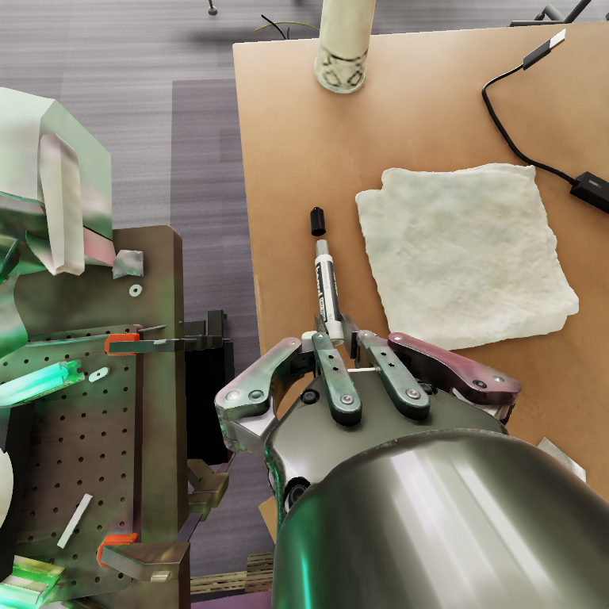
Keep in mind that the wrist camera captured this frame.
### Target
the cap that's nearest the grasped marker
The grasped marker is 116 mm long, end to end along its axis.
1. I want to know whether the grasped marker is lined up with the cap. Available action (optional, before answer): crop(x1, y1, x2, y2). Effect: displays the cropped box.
crop(280, 200, 380, 300)
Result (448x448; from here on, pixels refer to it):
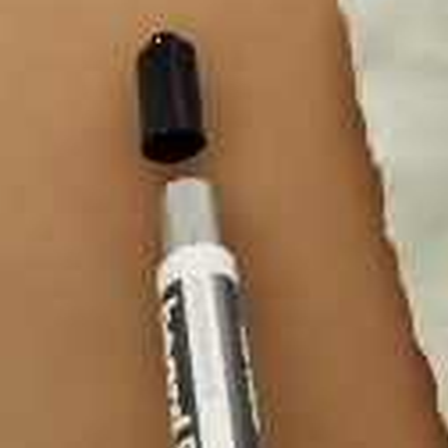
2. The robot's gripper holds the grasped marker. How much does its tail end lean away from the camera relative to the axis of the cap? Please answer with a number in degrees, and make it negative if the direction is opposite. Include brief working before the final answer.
If it were straight, the grasped marker would be seen about 64° from end-on
It's seen about 43° from end-on
Its tail end leans 64 - 43 = 21° closer to the camera, so its leading end points farther from the camera
=> -21
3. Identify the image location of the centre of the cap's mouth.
(173, 146)
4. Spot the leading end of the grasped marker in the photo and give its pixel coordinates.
(186, 197)
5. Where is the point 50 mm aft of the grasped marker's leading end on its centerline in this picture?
(206, 356)
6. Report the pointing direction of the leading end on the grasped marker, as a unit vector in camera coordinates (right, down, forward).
[-0.05, -0.86, 0.50]
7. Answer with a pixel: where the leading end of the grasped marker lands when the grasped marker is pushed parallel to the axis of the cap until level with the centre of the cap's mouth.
(181, 145)
